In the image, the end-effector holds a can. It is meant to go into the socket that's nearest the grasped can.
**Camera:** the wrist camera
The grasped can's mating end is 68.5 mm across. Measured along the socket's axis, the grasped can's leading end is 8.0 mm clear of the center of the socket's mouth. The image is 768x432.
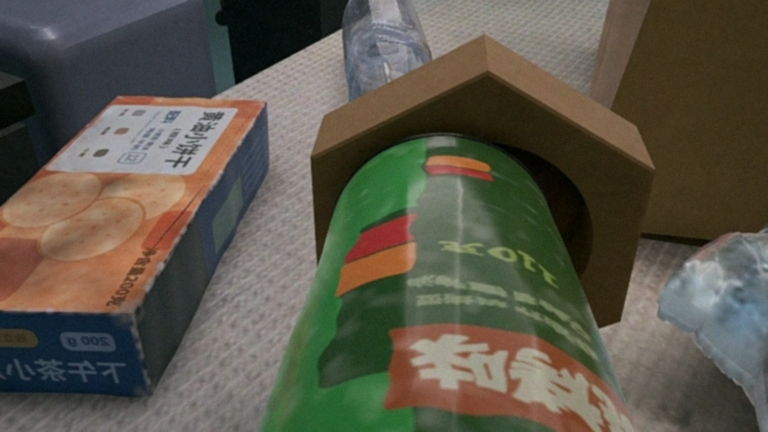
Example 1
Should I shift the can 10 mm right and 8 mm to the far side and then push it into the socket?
Not yet. Tilt the can's tail end 11° to the far side, pivoting on its leading end. Then make that move, and slide it straight in.

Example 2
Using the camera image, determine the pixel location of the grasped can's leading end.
(440, 240)

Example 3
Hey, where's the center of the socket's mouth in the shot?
(473, 244)

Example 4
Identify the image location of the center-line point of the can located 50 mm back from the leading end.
(441, 324)

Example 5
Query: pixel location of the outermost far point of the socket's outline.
(473, 331)

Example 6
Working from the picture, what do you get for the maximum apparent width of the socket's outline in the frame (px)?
235 px

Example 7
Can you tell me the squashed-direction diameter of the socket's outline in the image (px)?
189 px

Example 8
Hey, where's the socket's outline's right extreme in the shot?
(592, 244)

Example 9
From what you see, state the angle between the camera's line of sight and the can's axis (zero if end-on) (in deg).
24°

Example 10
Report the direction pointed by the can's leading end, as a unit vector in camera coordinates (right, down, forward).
[0.07, -0.38, 0.92]

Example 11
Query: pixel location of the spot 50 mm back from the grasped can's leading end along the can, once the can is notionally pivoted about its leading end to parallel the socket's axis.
(438, 355)

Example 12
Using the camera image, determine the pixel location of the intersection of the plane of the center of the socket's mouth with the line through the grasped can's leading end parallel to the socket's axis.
(441, 225)
